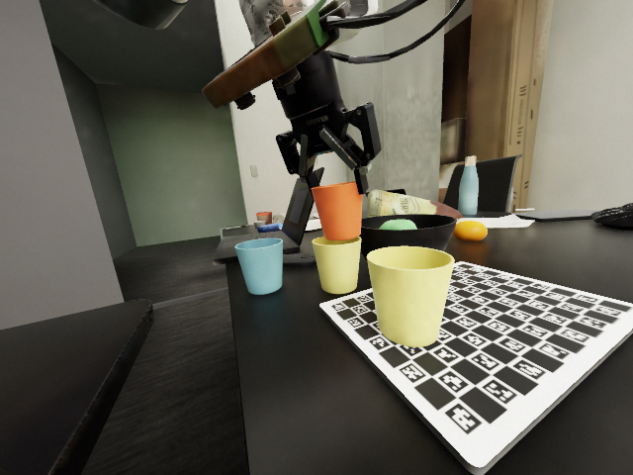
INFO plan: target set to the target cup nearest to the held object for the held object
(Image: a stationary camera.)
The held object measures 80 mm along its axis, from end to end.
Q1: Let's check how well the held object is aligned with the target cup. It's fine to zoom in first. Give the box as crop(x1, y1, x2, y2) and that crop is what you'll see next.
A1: crop(270, 150, 390, 270)
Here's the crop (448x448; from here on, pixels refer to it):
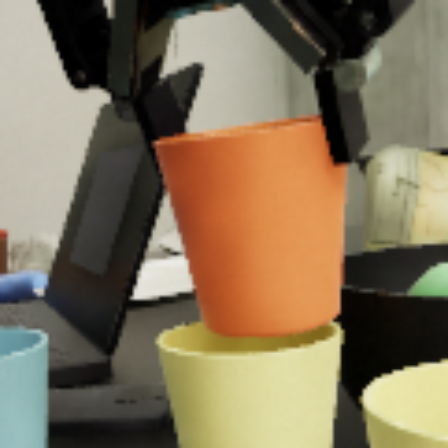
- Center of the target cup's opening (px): (248, 333)
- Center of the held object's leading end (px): (271, 319)
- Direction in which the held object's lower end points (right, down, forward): [0.14, 0.95, 0.26]
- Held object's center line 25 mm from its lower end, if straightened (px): (268, 261)
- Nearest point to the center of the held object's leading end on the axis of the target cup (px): (247, 323)
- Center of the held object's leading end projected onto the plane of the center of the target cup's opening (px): (272, 329)

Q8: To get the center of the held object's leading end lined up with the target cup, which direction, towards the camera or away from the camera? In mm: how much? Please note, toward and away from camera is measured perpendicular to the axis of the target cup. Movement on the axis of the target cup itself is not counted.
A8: Unclear from this view: probably between 24 mm towards and 6 mm away. I'd look again from closer, or from another side.

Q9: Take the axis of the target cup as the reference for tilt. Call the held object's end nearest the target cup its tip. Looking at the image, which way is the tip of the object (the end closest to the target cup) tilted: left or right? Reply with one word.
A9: right

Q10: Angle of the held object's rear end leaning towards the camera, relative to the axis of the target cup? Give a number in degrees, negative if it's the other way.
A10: 4.1

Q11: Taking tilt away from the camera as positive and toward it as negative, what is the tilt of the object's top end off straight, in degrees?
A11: -4.1°
